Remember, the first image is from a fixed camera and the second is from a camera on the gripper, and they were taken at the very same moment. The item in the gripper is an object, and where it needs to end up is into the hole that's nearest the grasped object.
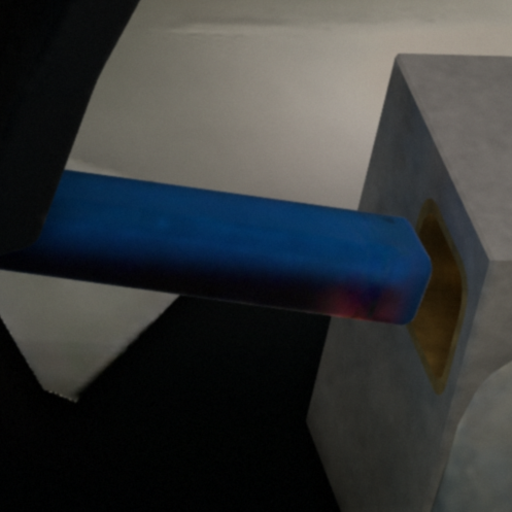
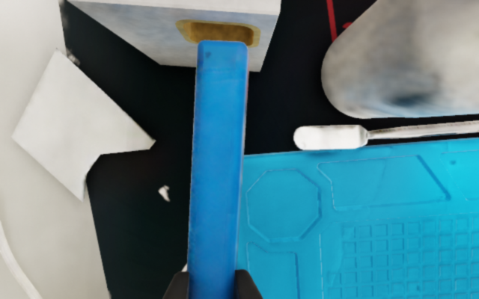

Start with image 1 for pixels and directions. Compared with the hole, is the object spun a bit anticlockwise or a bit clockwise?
anticlockwise
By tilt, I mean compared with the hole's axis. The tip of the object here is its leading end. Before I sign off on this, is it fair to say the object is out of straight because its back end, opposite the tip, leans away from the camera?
No
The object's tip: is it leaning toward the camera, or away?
away
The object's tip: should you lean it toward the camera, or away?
toward
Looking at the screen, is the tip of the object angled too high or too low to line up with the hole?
Too low
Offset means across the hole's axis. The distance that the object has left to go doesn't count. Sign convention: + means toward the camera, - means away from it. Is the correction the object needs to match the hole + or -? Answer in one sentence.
The correction is -.
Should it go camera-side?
No.
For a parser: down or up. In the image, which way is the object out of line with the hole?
up
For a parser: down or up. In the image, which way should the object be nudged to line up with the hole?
down
